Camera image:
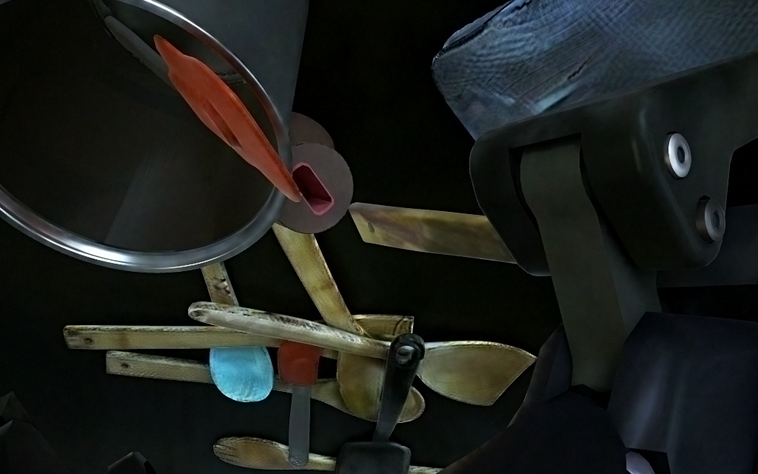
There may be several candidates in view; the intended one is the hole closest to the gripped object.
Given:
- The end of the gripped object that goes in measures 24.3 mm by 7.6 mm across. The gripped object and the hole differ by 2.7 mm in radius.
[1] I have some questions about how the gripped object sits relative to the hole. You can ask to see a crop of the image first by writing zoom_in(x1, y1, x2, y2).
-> zoom_in(240, 130, 470, 360)
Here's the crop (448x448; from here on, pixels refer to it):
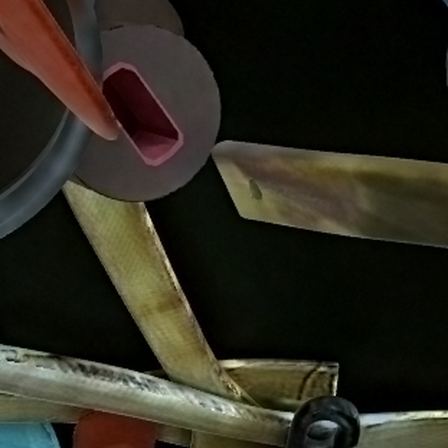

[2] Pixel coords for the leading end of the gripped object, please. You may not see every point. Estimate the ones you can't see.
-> (232, 179)

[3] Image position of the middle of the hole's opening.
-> (139, 113)

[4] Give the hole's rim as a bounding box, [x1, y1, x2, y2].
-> [99, 69, 178, 159]

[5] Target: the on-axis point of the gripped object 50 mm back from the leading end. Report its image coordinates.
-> (310, 188)

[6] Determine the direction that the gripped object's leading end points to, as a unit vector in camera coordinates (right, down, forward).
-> [-0.43, -0.07, 0.90]

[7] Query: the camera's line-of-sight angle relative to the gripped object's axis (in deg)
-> 24 degrees

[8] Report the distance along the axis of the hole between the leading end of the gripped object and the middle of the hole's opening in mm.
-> 22.4 mm

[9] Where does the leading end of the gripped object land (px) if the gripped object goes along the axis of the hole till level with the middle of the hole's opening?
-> (203, 169)

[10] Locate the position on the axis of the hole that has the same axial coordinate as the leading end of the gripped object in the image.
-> (165, 120)

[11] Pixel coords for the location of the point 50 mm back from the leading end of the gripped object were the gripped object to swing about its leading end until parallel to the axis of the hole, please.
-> (308, 203)

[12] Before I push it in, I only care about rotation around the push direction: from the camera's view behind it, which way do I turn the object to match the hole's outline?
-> Counterclockwise

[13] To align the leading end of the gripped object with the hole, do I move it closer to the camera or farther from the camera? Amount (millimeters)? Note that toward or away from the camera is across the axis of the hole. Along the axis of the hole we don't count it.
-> Closer, 25.2 mm

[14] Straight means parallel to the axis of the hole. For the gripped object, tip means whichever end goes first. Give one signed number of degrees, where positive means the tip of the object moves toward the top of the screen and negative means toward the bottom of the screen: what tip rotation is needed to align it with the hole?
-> 5

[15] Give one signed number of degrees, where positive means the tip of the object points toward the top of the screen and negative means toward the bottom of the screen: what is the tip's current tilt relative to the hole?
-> -5

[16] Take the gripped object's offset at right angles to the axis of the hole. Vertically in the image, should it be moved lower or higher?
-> Higher

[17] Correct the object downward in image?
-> No
